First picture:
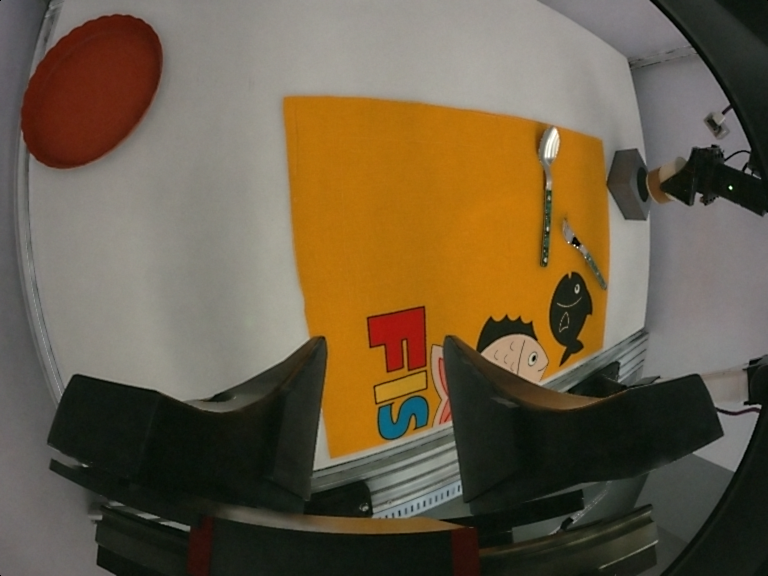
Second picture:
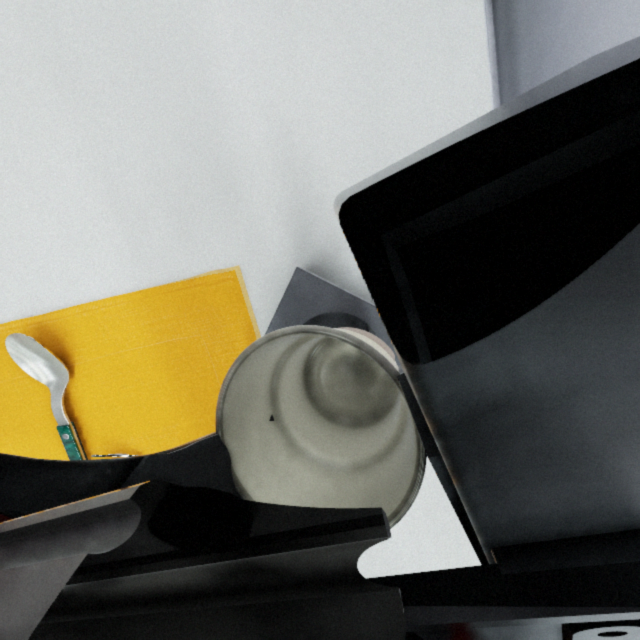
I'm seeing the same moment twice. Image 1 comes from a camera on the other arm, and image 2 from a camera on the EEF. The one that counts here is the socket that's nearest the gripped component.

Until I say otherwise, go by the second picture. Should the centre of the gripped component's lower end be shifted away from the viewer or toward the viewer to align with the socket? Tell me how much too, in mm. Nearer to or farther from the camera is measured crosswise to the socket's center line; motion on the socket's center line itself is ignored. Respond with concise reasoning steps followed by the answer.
The second picture: leading end at (348,378), socket at (335,358)
The first picture: leading end at (654,188), socket at (643,184)
Let g be the gap along the axis, d the offset away from the second picture's camera, and s the offset to the right in the second picture
s ≈ 6.6 mm
In the second picture it looks 14.3 mm out along the axis: 0.34 g + 0.94 d - 0.05 s = 14.3
In the first picture it looks 23.9 mm out along the axis: 0.93 g - 0.03 d + 0.37 s = 23.9
Solving: g = 23.3 mm, d = 7.1 mm
Final answer: 7.1 mm toward
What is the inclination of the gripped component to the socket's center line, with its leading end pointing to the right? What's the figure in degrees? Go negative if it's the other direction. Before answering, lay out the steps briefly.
Leading end at (348,378)
50 mm back along its center line: (331,403)
If it were straight, that would be at (360,421)
The difference has a component of 24.9 px to the left
At about 2.08 px/mm, that's 24.9 / 2.08 = 12.0 mm
Its back end leans asin(12.0 / 50) = 14° that way, so its leading end points to the right
Final answer: 14
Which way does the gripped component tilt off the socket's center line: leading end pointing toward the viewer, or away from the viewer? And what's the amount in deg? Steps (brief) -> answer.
Leading end at (348,378)
50 mm back along its center line: (331,403)
If it were straight, that would be at (360,421)
The difference has a component of 20.8 px toward the viewer
At about 1.9 px/mm, that's 20.8 / 1.9 = 10.9 mm
Its back end leans asin(10.9 / 50) = 13° that way, so its leading end points away from the viewer
Final answer: 13° away
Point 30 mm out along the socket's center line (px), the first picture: (656,184)
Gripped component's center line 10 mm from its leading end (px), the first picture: (658,186)
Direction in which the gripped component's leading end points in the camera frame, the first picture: [-0.13, 0.04, 0.99]
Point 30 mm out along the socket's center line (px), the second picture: (337,374)
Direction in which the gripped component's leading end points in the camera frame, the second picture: [0.28, -0.02, 0.96]
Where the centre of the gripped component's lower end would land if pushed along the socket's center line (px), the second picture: (345,365)
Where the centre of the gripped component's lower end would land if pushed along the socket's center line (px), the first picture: (644,188)
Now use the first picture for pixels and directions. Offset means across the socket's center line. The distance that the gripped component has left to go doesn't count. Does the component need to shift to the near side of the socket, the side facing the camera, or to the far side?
near
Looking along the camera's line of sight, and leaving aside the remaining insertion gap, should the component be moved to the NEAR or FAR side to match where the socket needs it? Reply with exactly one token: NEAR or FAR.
NEAR
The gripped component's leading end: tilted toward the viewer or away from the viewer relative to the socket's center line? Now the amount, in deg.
13° away
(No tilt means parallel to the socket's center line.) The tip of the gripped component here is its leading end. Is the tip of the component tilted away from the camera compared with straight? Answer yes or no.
yes
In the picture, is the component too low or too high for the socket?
It's too low in the picture.
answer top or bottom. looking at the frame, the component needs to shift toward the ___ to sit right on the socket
top
